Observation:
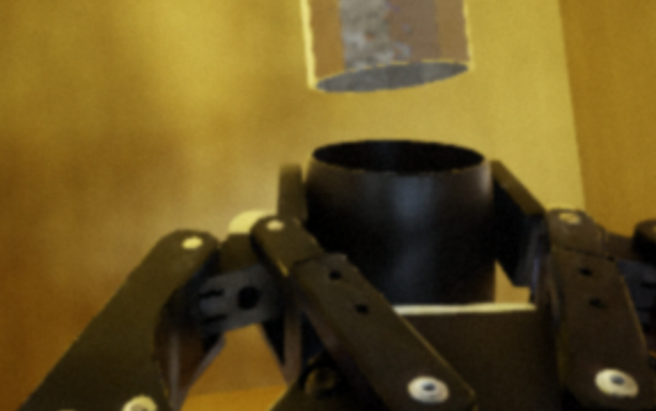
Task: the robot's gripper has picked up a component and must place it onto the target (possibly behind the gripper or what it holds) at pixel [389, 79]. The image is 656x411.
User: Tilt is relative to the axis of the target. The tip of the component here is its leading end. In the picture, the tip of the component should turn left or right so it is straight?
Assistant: left
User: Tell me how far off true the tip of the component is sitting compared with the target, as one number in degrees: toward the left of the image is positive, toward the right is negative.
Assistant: -7°
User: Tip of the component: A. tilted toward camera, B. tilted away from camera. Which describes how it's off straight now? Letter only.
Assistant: A
